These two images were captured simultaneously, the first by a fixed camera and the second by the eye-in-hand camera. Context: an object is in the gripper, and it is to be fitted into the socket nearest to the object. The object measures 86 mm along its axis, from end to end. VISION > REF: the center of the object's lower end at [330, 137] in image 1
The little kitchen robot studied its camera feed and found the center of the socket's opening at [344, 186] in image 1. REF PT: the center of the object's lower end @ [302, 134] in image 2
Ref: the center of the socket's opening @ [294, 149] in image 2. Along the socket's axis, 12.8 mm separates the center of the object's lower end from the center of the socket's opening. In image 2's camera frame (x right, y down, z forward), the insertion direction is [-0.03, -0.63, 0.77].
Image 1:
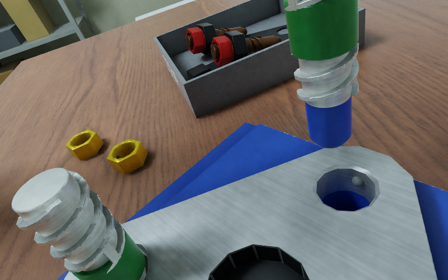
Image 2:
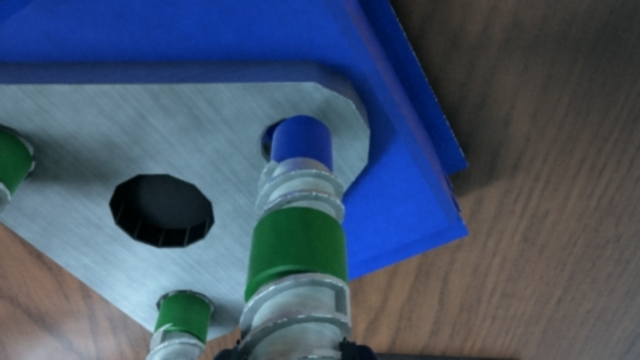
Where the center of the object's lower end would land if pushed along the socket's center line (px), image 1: [331, 160]
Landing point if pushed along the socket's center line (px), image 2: [302, 109]
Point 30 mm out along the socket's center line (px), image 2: [293, 216]
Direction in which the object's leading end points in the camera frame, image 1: [0.28, 0.74, 0.62]

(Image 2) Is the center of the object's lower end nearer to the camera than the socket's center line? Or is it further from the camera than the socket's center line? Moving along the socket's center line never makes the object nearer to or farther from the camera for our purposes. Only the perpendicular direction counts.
Nearer

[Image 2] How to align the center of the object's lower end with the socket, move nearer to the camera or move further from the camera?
Further
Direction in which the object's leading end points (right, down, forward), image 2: [-0.01, -0.65, 0.76]
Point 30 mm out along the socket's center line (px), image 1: [343, 124]
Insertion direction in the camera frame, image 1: [0.26, 0.76, 0.60]

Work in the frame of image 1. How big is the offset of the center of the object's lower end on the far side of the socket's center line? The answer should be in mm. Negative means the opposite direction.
13.8

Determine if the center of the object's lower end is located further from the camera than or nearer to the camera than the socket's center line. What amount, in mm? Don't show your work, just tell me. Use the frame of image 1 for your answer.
Further, 13.8 mm
